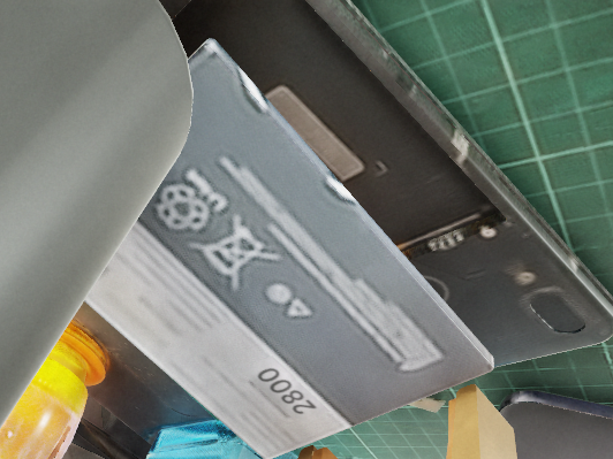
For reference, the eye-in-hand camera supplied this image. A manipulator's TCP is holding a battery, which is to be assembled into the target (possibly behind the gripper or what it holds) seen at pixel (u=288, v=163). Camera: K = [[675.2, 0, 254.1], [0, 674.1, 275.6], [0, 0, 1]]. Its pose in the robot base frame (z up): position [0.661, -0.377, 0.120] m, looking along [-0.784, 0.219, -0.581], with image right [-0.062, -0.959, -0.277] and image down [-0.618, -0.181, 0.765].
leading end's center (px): (247,288)
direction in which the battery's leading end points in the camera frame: [0.24, -0.60, 0.76]
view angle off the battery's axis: 42°
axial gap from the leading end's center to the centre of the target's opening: 39 mm
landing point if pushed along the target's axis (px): (295,156)
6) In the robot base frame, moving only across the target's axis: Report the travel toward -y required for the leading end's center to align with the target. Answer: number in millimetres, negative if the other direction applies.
-2
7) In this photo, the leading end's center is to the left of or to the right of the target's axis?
right
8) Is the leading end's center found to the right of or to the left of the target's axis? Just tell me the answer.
right
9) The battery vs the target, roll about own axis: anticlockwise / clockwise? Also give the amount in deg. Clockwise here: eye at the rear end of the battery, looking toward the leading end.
clockwise, 1°
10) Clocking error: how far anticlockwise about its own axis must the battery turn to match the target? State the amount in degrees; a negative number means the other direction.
+1
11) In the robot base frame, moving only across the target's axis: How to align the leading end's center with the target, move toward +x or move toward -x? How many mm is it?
-x, 3 mm
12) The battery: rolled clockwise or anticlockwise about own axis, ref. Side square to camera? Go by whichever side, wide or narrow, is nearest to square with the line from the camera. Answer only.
clockwise
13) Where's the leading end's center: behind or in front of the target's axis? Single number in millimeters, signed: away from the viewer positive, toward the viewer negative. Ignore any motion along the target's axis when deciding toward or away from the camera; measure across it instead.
-3
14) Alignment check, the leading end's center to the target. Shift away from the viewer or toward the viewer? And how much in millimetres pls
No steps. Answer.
away, 3 mm
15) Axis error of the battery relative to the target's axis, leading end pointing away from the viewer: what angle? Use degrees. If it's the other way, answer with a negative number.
+14
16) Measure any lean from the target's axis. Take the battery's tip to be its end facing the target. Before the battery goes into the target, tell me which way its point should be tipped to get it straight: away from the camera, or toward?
Toward
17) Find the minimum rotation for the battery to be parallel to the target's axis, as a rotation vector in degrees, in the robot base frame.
[-3, -14, 0]
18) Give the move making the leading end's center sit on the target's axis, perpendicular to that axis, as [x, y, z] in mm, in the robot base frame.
[-2.6, 1.8, 0.0]
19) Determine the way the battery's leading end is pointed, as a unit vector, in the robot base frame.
[-0.24, 0.05, -0.97]
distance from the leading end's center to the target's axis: 3 mm
